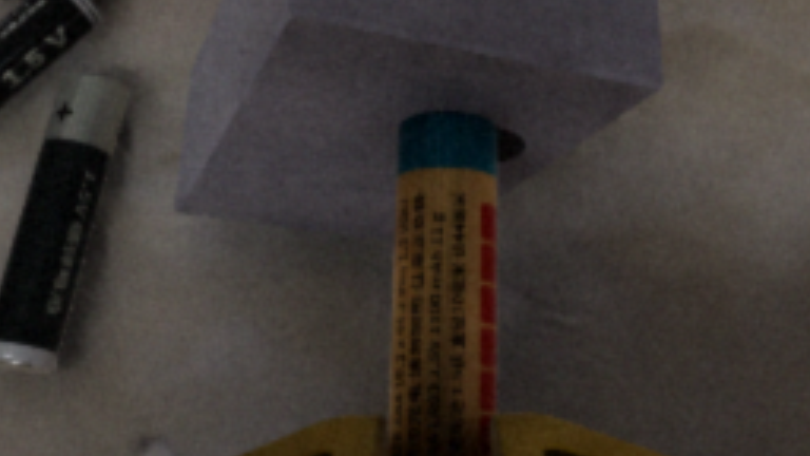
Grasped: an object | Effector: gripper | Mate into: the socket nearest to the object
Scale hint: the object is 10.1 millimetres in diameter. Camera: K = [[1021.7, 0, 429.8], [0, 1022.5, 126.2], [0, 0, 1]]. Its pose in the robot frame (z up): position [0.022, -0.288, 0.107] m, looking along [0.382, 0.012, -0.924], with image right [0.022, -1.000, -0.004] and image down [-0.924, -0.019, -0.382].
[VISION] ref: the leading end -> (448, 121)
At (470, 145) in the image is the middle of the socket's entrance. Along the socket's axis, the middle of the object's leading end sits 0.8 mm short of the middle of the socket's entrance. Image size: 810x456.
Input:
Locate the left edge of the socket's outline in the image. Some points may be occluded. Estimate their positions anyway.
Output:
(415, 145)

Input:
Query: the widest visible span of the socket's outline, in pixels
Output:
110 px

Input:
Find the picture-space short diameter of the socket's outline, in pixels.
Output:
40 px

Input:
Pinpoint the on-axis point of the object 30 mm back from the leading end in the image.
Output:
(442, 428)

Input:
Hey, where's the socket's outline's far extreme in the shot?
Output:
(469, 165)

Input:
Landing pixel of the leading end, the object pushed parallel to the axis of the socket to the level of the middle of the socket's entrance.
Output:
(448, 113)

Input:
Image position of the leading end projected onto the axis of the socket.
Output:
(470, 153)

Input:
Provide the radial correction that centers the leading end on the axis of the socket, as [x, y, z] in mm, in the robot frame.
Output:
[0.0, -2.6, -9.0]

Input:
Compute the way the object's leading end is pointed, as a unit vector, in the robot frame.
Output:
[1.00, 0.00, 0.08]

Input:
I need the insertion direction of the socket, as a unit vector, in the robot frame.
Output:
[1.00, 0.00, 0.00]

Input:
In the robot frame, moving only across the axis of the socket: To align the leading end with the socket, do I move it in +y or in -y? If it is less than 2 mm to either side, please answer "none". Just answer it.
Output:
-y

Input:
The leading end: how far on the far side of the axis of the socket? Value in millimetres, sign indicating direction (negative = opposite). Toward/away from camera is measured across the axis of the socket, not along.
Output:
-9.0

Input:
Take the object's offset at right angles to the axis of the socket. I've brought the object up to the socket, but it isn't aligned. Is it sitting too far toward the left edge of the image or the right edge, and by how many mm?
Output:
The left edge, 2.4 mm

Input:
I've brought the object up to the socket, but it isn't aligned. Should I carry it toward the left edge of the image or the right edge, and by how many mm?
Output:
The right edge, 2.4 mm

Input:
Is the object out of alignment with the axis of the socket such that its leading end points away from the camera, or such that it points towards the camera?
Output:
Towards

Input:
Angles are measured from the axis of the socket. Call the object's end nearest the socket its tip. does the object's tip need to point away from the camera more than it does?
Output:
yes
